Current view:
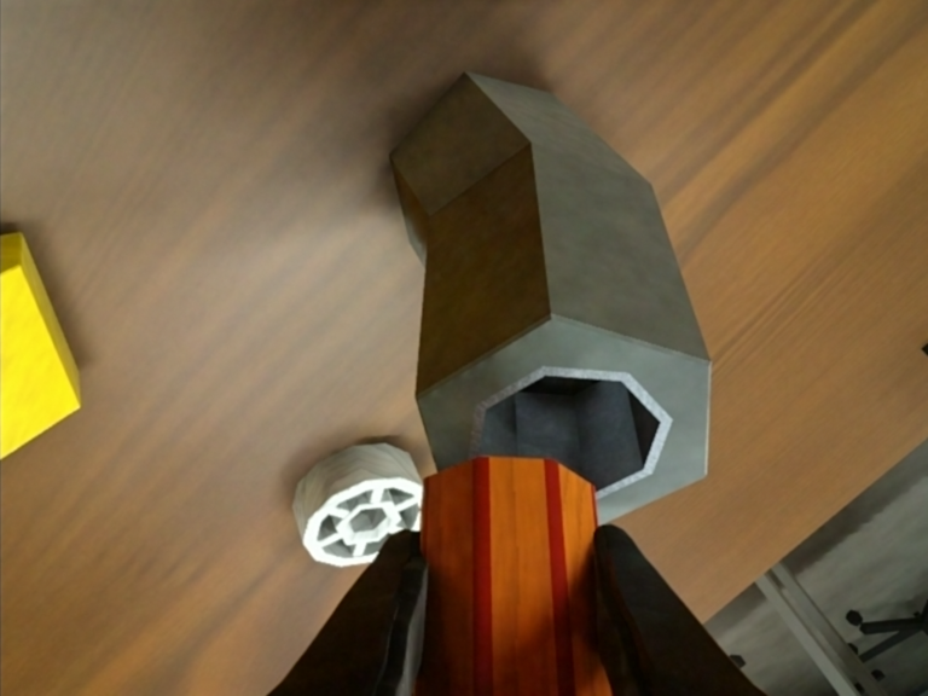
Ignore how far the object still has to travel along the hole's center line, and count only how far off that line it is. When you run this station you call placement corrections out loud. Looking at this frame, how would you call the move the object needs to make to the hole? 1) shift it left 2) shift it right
2
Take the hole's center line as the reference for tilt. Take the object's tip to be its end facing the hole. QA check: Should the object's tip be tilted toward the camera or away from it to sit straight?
The tip should be tilted 13° away from the camera.
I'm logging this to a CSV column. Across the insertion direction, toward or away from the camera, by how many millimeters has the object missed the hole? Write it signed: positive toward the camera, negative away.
-1.5
